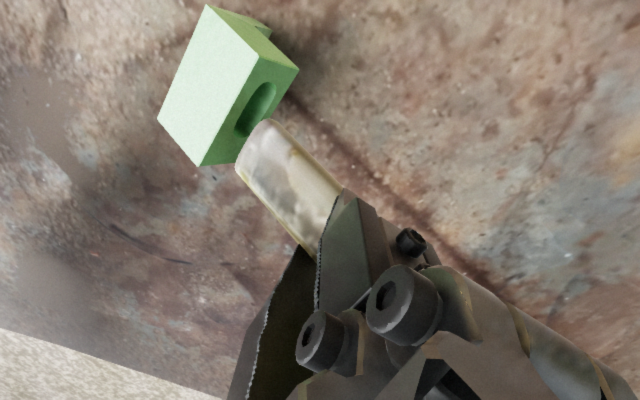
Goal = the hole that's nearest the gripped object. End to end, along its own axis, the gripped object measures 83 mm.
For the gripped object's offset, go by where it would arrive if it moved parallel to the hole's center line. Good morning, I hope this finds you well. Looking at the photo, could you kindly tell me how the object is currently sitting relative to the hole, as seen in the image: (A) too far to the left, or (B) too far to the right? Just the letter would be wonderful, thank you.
A
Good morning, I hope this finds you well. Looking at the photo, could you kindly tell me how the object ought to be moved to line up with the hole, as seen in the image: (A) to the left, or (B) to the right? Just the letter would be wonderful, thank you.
B
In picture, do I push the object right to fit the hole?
Yes
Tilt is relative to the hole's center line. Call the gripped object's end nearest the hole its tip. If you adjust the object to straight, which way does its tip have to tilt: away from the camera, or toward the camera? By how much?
Toward the camera, 7 degrees
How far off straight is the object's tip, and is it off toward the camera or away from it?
7°, away from the camera
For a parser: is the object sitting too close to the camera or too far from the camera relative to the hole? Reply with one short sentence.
It is too close to the camera.
